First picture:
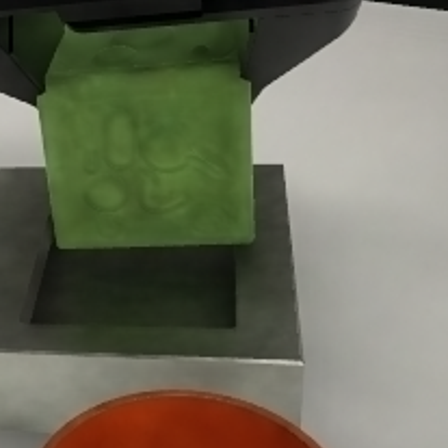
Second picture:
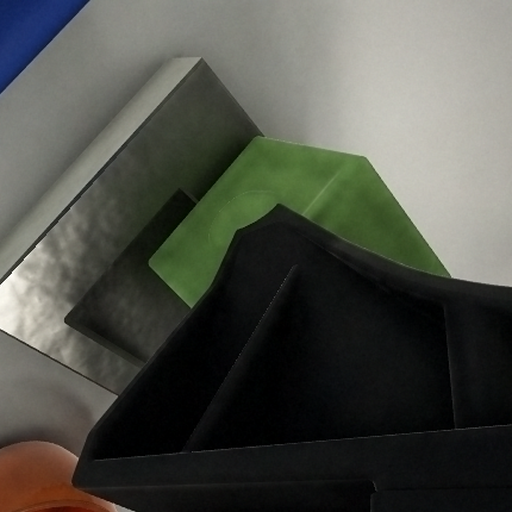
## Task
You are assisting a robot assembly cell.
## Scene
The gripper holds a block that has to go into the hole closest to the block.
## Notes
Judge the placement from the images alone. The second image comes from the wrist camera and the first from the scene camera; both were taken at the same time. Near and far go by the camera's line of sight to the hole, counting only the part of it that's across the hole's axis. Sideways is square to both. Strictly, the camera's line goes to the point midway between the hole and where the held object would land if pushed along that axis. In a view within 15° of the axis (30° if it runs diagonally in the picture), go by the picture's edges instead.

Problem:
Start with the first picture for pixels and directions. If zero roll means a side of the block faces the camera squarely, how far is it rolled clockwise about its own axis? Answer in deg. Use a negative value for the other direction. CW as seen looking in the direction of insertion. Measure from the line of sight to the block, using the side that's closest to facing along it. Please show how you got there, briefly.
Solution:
Across its leading end, its midline runs from [68, 202] to [251, 195]
Square to the camera, that would run from [67, 205] to [250, 191]
So it's rolled about 5° clockwise
Answer: 5
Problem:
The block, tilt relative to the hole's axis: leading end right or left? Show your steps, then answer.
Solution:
Leading end at [157, 198]
50 mm back along its center line: [145, 42]
If it were straight, that would be at [151, 42]
The difference has a component of 6.0 px left
At about 3.73 px/mm, that's 6.0 / 3.73 = 1.6 mm
Its tail end leans asin(1.6 / 50) = 2° that way, so its leading end points right
Answer: right
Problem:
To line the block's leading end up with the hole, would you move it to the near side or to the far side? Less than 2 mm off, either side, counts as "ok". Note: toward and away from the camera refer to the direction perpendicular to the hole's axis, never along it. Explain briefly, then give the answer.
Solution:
The first picture: leading end at [157, 198], hole at [132, 265]
The second picture: leading end at [252, 245], hole at [182, 297]
Let g be the gap along the axis, d the offset away from the first picture's camera, and s the offset to the right in the first picture
s ≈ 7.9 mm
In the first picture it looks 19.6 mm out along the axis: 0.83 g + 0.56 d - 0.01 s = 19.6
In the second picture it looks -29.6 mm across the axis (down is positive): -0.98 d - 0.17 s = -29.6
Solving: g = 4.3 mm, d = 28.8 mm
Answer: near side
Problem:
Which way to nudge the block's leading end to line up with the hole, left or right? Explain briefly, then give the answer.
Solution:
Leading end at [157, 198], hole at [132, 265]
Gap along the axis ≈ 4.2 mm
Pushed straight in, it lands at [157, 210]
Its miss has a component of 27.6 px right
Scale that way ≈ 3.5 px/mm
Offset = 27.6 / 3.5 = 7.9 mm
Answer: left
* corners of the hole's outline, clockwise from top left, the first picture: [48, 212], [234, 212], [236, 330], [18, 323]
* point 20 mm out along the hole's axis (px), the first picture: [129, 203]
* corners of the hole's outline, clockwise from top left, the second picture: [182, 183], [279, 278], [182, 395], [61, 320]
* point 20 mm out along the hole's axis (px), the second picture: [207, 322]
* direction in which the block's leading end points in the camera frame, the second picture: [-0.48, -0.30, 0.83]
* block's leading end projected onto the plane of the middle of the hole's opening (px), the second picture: [246, 242]
